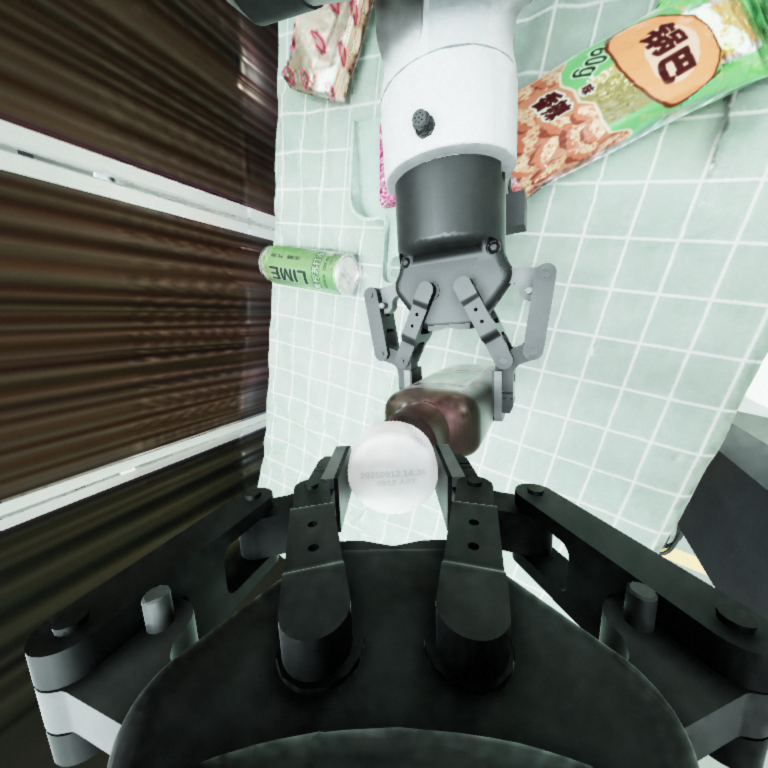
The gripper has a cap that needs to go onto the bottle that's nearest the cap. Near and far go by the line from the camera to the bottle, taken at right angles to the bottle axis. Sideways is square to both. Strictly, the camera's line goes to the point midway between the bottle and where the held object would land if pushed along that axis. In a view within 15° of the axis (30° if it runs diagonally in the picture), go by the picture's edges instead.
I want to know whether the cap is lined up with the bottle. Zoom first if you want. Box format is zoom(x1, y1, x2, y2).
zoom(340, 370, 480, 510)
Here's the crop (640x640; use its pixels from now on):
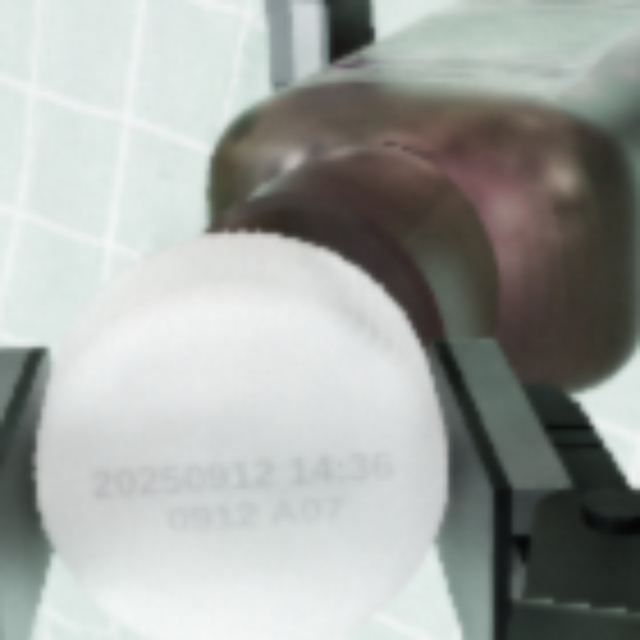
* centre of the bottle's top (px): (305, 334)
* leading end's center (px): (240, 409)
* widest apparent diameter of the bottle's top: 302 px
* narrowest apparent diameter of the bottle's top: 246 px
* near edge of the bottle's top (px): (403, 246)
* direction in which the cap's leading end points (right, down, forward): [0.02, -0.26, 0.97]
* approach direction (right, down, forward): [0.47, -0.19, 0.86]
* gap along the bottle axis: 16 mm
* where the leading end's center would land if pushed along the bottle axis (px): (299, 355)
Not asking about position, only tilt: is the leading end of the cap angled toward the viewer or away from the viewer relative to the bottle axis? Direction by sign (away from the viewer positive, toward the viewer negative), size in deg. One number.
+17
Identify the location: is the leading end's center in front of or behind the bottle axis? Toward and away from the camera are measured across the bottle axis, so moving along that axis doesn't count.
behind
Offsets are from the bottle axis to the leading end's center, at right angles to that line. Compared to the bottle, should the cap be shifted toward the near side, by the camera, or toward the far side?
Toward the near side, 2 mm.
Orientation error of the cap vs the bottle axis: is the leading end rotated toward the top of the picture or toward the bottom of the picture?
up
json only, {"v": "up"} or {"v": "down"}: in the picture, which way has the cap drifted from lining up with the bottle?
{"v": "down"}
